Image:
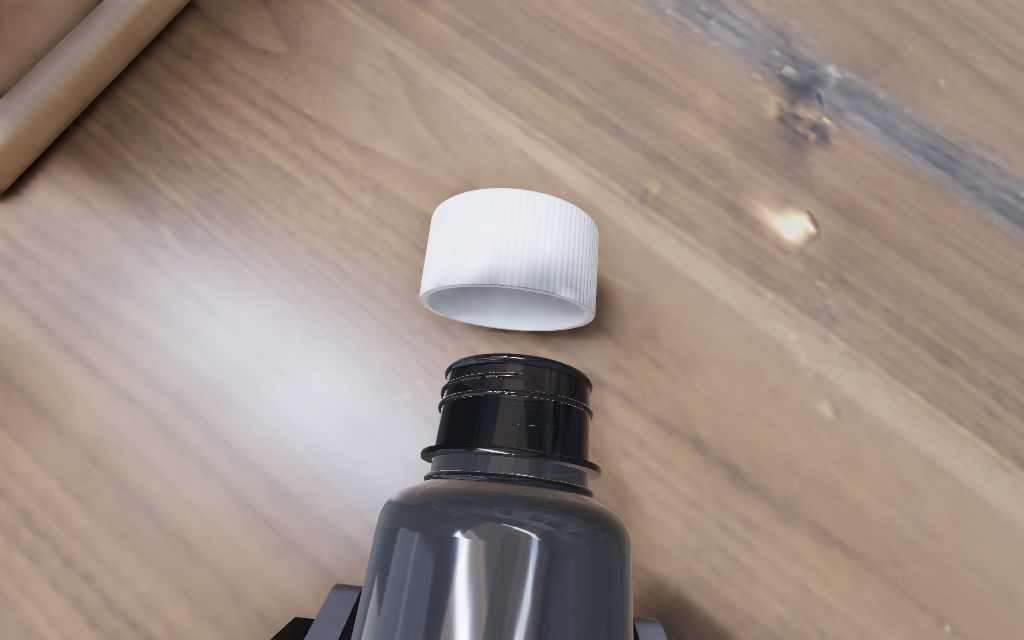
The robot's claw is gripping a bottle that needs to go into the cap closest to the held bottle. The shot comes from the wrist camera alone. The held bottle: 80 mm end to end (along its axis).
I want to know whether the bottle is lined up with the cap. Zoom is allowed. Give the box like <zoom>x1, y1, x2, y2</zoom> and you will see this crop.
<zoom>280, 120, 800, 640</zoom>
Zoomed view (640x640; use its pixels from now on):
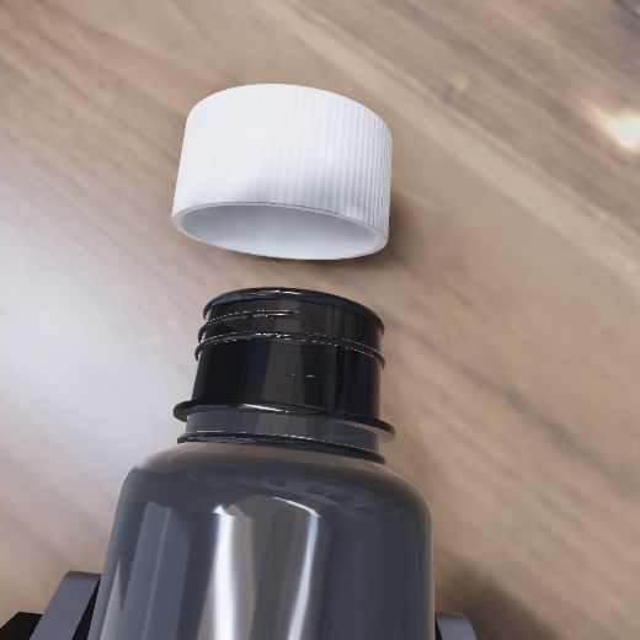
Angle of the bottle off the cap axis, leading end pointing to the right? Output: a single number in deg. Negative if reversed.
0
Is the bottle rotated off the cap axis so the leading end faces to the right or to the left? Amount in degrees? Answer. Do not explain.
0°
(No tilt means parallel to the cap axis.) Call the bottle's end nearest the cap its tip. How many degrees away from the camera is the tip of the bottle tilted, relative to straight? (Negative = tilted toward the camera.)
14°
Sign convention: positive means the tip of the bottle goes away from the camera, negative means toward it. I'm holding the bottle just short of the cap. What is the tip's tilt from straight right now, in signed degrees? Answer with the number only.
14
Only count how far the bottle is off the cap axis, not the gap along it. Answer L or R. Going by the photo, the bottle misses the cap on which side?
R
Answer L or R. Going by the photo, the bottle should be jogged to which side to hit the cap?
L
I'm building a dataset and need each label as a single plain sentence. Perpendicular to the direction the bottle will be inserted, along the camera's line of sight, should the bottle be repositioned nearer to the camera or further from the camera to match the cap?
It should be repositioned nearer to the camera.
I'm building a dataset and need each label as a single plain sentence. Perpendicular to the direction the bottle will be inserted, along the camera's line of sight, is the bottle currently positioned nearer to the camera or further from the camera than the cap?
It is positioned further from the camera.
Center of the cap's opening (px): x=279, y=236
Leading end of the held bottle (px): x=293, y=319
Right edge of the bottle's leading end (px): x=382, y=329
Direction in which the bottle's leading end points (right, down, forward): [0.10, -0.88, 0.46]
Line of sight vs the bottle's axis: 71°
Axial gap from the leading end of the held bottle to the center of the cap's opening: 13.3 mm
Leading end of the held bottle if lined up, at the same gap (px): x=271, y=313
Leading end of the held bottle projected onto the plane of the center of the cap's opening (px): x=299, y=248
